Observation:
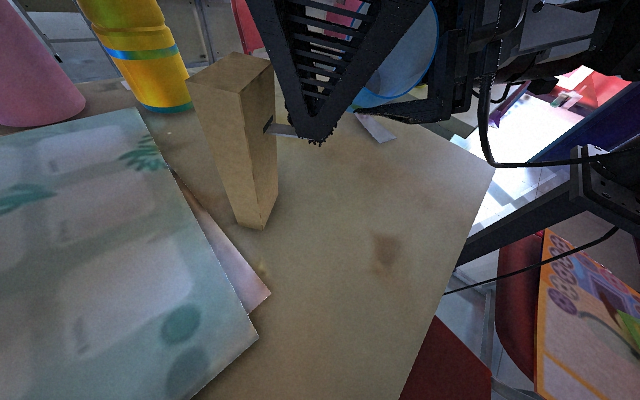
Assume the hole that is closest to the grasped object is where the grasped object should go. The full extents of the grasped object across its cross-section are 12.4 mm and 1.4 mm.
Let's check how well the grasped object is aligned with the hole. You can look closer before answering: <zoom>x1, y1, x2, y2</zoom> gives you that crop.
<zoom>250, 70, 350, 170</zoom>
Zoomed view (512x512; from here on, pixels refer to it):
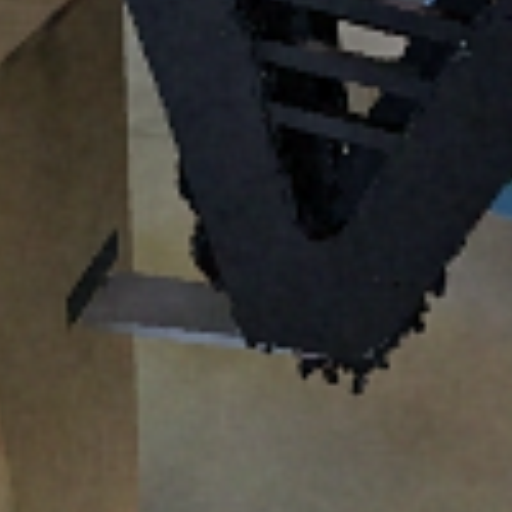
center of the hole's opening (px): (93, 276)
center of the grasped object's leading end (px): (97, 298)
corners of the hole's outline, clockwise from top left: (112, 234), (114, 260), (73, 321), (71, 294)
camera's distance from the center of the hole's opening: 13.1 cm
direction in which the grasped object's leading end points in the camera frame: [-0.99, -0.15, 0.07]
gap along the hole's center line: 2 mm
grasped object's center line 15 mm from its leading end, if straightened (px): (220, 328)
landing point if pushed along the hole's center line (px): (77, 293)

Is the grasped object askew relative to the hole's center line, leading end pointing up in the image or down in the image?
down

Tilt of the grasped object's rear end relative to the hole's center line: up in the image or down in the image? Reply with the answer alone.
up

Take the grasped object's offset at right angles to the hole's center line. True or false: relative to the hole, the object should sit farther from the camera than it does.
True

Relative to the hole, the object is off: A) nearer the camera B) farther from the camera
A

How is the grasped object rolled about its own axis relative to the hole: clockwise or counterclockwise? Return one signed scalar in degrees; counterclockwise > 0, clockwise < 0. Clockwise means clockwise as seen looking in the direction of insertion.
-4.3
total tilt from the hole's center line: 6.8 degrees
